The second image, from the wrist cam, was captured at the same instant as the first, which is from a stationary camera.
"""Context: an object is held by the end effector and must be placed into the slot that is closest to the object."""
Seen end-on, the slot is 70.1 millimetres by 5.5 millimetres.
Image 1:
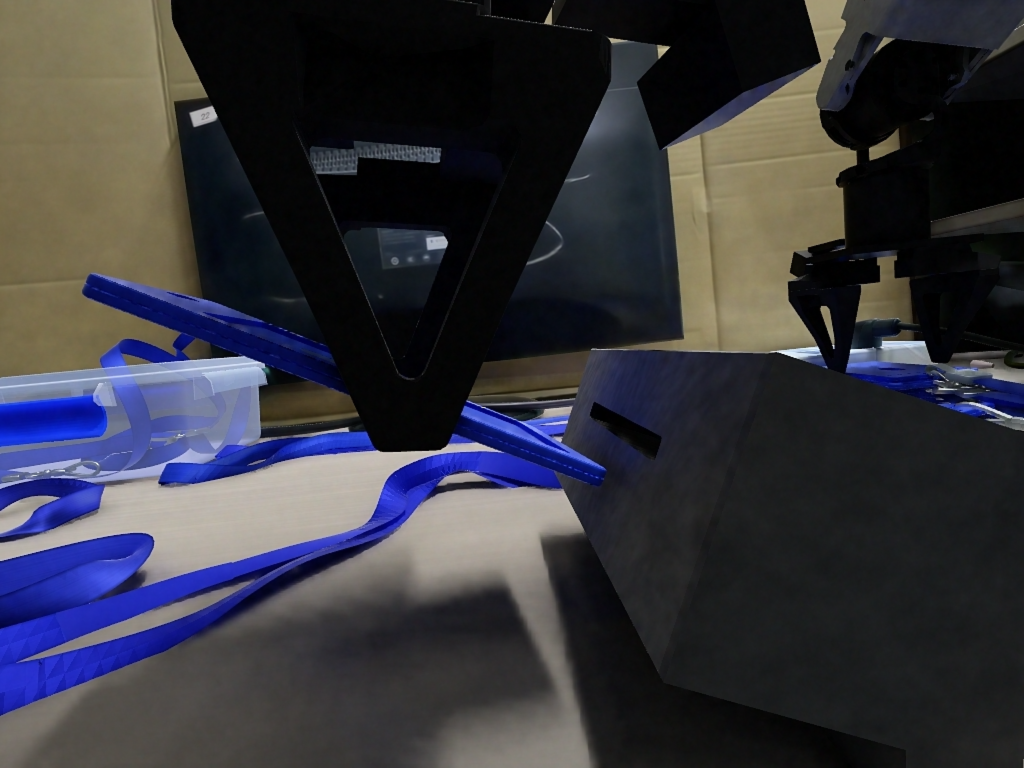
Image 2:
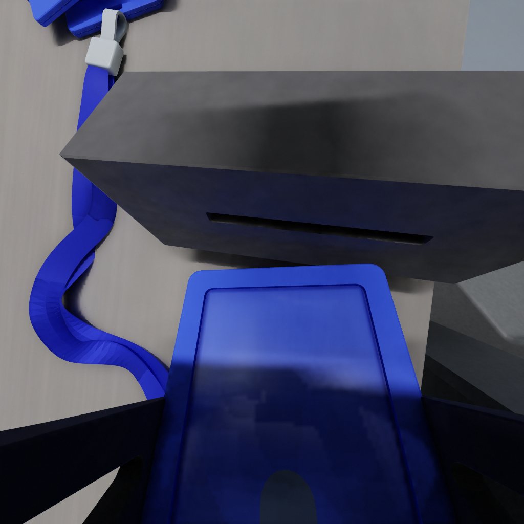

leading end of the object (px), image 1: x=561, y=451
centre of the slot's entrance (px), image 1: x=616, y=424
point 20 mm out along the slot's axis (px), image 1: x=547, y=403
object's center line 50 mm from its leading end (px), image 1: x=397, y=388
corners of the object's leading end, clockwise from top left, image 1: x=534, y=426, x=611, y=471, x=604, y=489, x=529, y=438
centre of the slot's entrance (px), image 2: x=309, y=228
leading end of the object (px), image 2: x=280, y=268
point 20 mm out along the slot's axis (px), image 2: x=303, y=287
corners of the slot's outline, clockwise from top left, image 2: x=204, y=212, x=435, y=236, x=422, y=245, x=210, y=221
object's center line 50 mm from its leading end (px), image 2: x=286, y=449
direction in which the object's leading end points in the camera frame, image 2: [0.02, -0.88, 0.47]
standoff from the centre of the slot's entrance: 10.6 mm
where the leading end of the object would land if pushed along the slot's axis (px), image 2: x=284, y=243
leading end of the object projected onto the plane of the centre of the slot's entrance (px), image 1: x=596, y=461
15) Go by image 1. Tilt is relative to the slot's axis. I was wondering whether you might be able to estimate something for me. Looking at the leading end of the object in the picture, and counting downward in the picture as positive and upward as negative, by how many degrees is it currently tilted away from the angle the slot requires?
+4°
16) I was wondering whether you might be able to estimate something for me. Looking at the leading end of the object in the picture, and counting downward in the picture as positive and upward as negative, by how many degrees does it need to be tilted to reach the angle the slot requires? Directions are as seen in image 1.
-4°
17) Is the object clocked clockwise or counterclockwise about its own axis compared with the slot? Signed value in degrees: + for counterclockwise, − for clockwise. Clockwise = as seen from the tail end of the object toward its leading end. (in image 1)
3
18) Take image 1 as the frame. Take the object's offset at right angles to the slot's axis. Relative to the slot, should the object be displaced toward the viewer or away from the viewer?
Toward the viewer
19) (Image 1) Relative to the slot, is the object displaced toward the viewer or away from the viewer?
Away from the viewer
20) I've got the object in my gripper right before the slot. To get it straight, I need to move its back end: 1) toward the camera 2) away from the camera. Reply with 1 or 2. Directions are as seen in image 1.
2
